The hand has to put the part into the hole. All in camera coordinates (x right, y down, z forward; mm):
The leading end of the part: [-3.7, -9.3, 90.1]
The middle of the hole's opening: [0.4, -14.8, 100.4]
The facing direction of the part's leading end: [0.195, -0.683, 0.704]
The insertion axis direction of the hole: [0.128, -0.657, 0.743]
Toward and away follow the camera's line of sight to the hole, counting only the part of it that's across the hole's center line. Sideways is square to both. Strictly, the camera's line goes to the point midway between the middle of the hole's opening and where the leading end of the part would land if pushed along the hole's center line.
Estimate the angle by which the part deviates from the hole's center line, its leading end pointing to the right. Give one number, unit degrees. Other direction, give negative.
3
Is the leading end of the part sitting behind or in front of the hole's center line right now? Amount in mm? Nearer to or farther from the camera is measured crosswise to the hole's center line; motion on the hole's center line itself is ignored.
2.0 mm in front
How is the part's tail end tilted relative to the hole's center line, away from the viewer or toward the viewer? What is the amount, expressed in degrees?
3° away
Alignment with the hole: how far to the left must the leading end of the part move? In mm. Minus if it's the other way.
-3.1
